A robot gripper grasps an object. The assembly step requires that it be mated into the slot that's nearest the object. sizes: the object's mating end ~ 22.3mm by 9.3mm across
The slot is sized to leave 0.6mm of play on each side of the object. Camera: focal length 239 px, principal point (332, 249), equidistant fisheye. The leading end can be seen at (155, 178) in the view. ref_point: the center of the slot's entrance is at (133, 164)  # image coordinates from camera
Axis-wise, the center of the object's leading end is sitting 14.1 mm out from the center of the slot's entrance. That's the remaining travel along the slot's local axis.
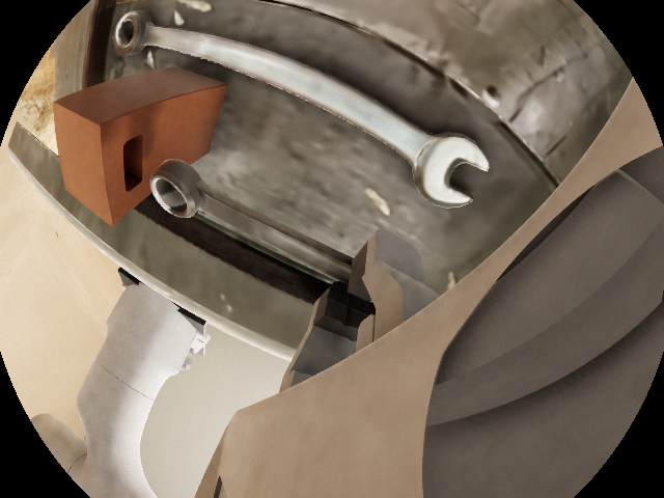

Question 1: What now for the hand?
Roll the object 12° clockwise, as seen from its tail end. Then guide it straight in.
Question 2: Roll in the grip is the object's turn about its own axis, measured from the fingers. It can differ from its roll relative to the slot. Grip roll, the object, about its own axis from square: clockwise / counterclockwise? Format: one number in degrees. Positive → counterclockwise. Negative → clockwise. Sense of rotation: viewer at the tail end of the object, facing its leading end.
13
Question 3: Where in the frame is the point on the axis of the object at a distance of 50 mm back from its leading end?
(268, 236)
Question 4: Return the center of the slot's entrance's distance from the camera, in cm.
10.7 cm
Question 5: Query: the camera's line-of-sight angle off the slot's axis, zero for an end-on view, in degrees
49°
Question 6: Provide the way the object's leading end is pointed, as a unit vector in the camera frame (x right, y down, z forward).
[-0.88, -0.44, -0.19]
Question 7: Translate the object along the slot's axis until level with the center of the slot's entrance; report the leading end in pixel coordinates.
(133, 165)
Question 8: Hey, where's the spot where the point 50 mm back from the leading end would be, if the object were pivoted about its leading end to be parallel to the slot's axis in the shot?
(267, 238)
